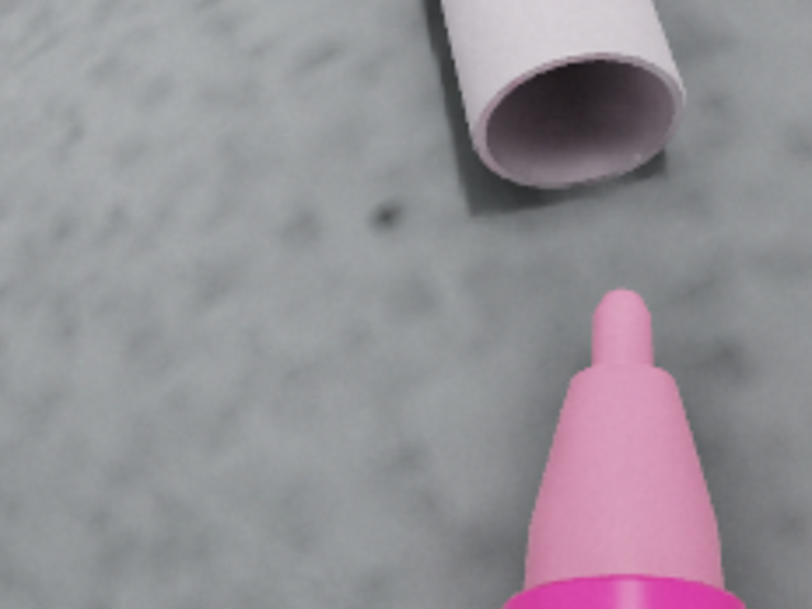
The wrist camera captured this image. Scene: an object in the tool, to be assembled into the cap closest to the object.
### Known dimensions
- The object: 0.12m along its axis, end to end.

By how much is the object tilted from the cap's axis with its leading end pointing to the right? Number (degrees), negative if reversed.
+12
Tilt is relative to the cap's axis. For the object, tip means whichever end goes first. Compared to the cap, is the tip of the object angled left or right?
Right.
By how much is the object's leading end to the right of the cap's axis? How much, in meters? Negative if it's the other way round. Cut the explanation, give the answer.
0.000
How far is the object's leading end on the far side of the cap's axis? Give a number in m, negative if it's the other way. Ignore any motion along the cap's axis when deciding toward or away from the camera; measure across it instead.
+0.002
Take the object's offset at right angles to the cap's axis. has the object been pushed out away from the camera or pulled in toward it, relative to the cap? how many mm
pushed out away from the camera, 2 mm
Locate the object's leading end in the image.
(621, 298)
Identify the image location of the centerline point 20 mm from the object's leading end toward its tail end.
(623, 568)
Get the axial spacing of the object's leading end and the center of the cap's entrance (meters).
0.015 m
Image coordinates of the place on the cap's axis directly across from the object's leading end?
(625, 284)
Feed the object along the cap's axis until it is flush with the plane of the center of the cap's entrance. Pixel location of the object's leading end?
(578, 140)
